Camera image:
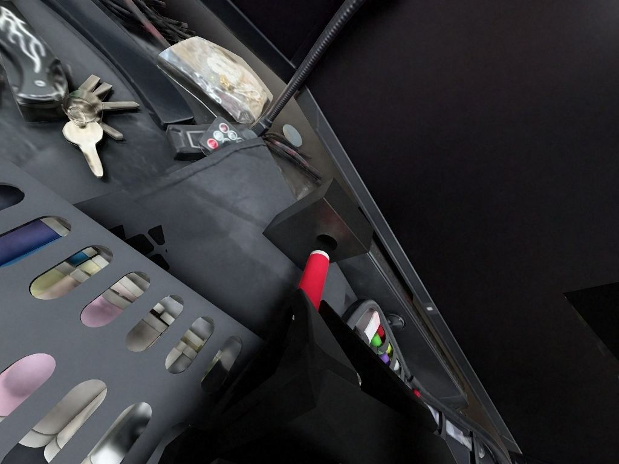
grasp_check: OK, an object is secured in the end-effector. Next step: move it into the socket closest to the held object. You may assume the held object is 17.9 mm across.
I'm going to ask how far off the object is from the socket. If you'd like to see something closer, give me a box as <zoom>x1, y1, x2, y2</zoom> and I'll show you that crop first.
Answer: <zoom>280, 220, 380, 320</zoom>
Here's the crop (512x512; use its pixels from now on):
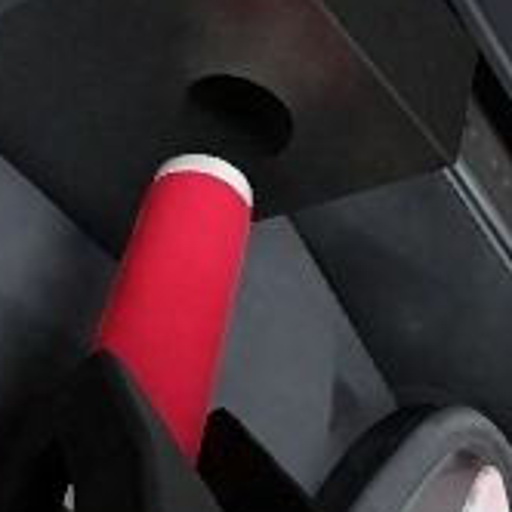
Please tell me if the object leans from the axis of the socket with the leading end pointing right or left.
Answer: Left
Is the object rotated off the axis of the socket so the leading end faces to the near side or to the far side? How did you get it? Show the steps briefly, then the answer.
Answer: Leading end at (203, 190)
30 mm back along its center line: (163, 329)
If it were straight, that would be at (142, 338)
The difference has a component of 14.4 px to the near side
At about 3.37 px/mm, that's 14.4 / 3.37 = 4.3 mm
Its tail end leans asin(4.3 / 30) = 8° that way, so its leading end points to the far side
Answer: Far side
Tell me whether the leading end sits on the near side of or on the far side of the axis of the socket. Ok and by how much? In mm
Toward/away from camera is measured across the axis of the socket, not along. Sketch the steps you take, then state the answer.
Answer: Leading end at (203, 190), socket at (236, 118)
Gap along the axis ≈ 16.0 mm
Pushed straight in, it lands at (230, 124)
Its miss has a component of 8.2 px to the far side
Scale that way ≈ 3.69 px/mm
Offset = 8.2 / 3.69 = 2.2 mm
Answer: Far side, 2.2 mm
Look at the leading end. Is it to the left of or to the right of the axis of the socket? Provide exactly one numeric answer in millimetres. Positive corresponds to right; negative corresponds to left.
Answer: -0.5
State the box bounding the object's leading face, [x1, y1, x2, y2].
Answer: [155, 152, 252, 226]
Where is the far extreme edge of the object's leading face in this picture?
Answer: (190, 222)
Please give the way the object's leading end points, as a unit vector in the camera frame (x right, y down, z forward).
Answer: [0.24, -0.58, 0.78]
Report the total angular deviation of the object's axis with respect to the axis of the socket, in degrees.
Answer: 9°
